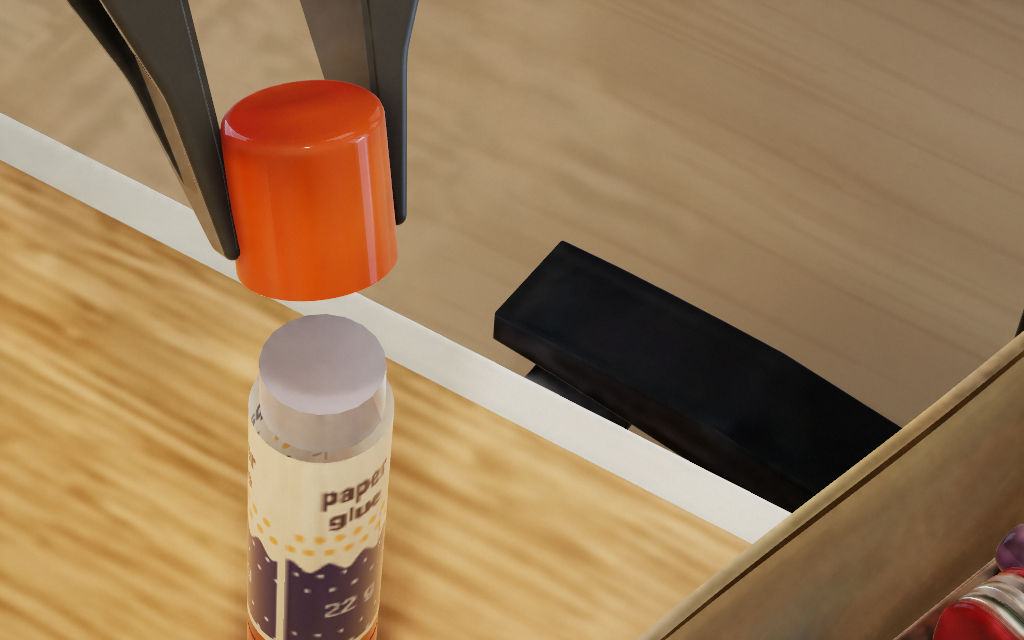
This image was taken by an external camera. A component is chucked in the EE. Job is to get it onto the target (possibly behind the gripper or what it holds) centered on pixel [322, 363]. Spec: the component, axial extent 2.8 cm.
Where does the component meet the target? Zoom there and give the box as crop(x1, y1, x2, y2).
crop(10, 0, 540, 530)
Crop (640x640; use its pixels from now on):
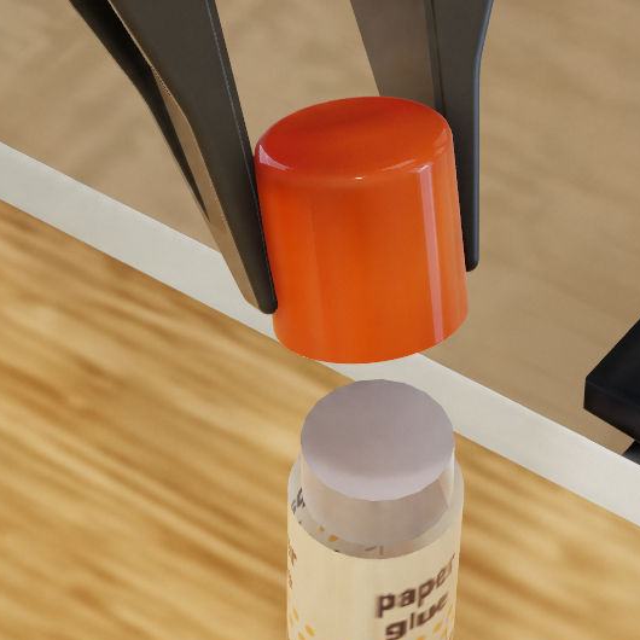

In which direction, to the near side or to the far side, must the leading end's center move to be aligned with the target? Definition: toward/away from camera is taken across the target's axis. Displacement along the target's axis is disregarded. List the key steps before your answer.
Leading end at x=371, y=317, target at x=377, y=439
Gap along the axis ≈ 24.8 mm
Pushed straight on, it lands at x=371, y=428
Its miss has a component of 10.7 px to the far side
Scale that way ≈ 5.55 px/mm
Offset = 10.7 / 5.55 = 1.9 mm
So: near side

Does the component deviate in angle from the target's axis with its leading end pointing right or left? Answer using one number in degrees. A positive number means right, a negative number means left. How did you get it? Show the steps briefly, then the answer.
Leading end at x=371, y=317
20 mm back along its center line: x=354, y=185
If it were straight, that would be at x=371, y=219
The difference has a component of 17.9 px left
At about 7.55 px/mm, that's 17.9 / 7.55 = 2.4 mm
Its upper end leans asin(2.4 / 20) = 7° that way, so its leading end points right
So: 7

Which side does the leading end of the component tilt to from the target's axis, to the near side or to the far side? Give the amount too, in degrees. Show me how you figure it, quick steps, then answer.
If it were straight, the component would be seen about 40° from end-on
It's seen about 62° from end-on
Its upper end leans 62 - 40 = 22° to the far side, so its leading end points to the near side
So: near side, 22°
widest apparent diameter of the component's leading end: 197 px
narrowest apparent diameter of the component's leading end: 91 px
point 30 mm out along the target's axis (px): x=378, y=303
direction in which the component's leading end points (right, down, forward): [0.08, 0.87, 0.49]
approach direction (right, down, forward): [-0.06, 0.62, 0.78]
